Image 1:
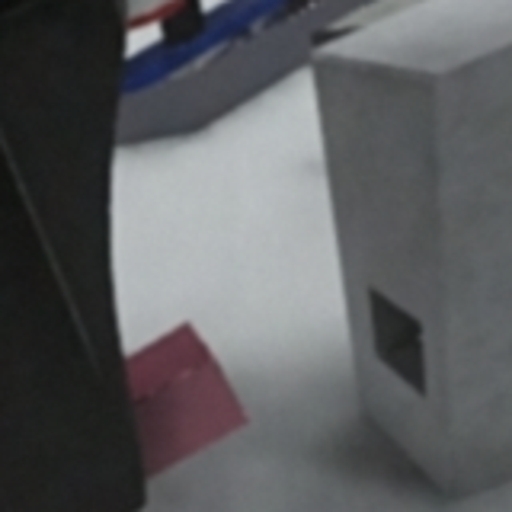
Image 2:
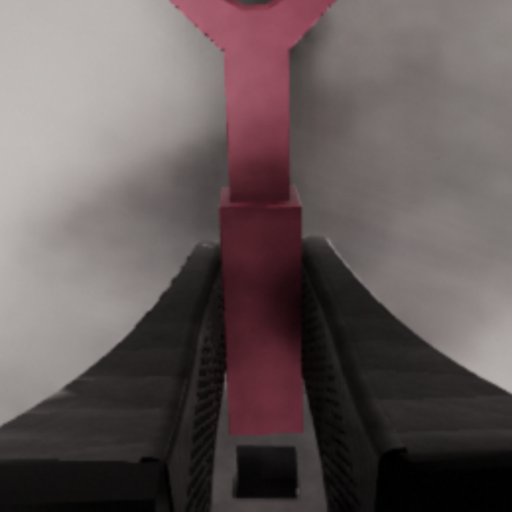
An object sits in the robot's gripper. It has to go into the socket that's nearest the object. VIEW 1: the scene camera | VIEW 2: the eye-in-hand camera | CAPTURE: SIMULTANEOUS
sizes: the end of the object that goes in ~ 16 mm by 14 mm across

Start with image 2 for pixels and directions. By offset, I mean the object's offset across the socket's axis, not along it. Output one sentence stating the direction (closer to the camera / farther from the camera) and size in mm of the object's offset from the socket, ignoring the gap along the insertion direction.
The object is 7.5 mm closer to the camera.
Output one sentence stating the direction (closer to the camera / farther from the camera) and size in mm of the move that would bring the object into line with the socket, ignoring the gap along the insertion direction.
Move it 7.5 mm farther from the camera.
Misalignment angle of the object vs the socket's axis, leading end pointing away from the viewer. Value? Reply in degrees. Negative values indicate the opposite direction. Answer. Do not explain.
-10
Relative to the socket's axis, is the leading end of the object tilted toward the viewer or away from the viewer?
Toward
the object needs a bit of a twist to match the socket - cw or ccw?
cw
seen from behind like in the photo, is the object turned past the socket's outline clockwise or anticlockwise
anticlockwise
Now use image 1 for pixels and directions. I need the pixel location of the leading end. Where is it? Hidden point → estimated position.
(218, 370)
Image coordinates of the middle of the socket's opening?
(396, 341)
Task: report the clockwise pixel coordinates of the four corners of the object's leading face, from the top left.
(187, 319), (215, 356), (250, 423), (221, 381)
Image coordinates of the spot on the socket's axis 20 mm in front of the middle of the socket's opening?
(283, 386)
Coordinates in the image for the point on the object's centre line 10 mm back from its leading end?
(165, 400)
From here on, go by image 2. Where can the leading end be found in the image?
(265, 412)
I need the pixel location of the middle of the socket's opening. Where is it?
(265, 470)
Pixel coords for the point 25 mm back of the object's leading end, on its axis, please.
(262, 314)
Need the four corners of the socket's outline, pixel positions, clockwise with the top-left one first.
(235, 445), (296, 446), (298, 498), (231, 497)
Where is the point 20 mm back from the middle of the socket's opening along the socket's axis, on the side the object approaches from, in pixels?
(263, 415)
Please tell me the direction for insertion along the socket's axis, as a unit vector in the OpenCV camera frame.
[0.03, 0.92, 0.40]
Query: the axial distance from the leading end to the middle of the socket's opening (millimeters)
29.7
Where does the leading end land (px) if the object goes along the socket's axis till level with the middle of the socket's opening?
(267, 498)
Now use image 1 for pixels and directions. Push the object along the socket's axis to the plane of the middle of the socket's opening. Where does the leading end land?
(390, 300)
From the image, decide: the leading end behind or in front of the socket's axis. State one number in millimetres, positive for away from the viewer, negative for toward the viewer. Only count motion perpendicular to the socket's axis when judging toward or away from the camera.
-3.7
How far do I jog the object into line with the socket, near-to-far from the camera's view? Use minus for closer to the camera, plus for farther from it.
+3.7 mm
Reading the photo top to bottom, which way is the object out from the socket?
Toward the top
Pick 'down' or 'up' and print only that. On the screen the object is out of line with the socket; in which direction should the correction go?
down
